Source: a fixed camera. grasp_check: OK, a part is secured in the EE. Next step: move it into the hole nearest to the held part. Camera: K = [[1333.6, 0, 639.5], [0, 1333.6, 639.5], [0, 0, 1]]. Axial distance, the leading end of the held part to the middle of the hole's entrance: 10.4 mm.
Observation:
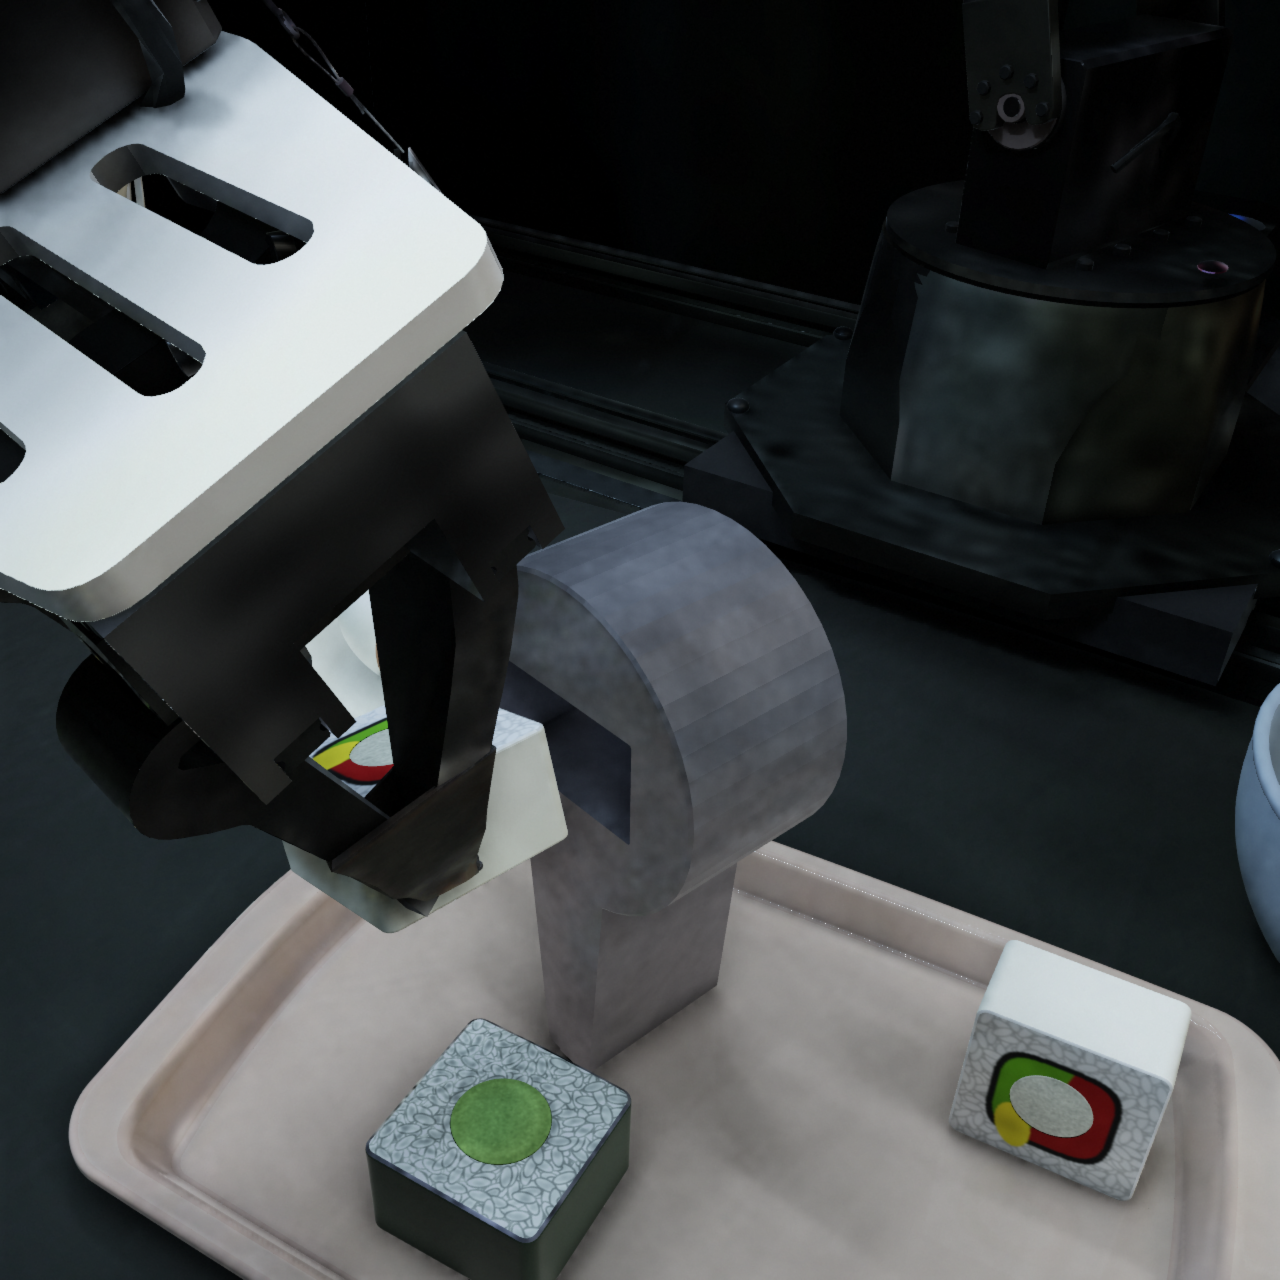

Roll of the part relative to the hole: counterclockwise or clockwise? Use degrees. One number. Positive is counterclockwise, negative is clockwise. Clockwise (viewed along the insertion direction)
+16

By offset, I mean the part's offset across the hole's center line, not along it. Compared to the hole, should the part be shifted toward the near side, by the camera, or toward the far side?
Toward the near side, 3 mm.

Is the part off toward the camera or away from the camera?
away from the camera

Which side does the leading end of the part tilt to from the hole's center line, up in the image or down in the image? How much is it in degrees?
0 deg

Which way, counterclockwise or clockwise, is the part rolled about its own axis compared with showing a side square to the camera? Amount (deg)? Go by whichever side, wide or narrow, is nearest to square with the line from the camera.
Clockwise, 27 deg
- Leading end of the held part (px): [500, 754]
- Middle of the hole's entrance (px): [560, 746]
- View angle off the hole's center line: 61 deg
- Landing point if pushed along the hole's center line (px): [546, 732]
